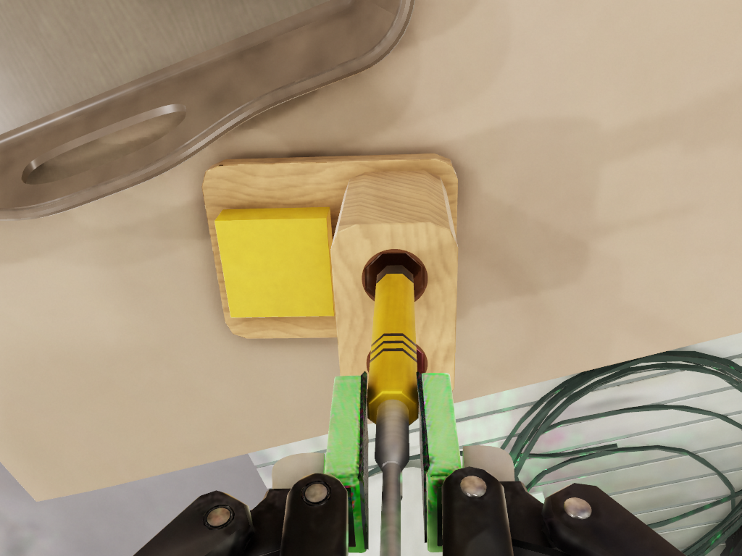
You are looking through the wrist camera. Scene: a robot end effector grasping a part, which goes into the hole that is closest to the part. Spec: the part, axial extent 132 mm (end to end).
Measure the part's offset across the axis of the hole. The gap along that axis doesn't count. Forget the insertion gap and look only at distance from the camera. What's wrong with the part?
Too close to the camera.
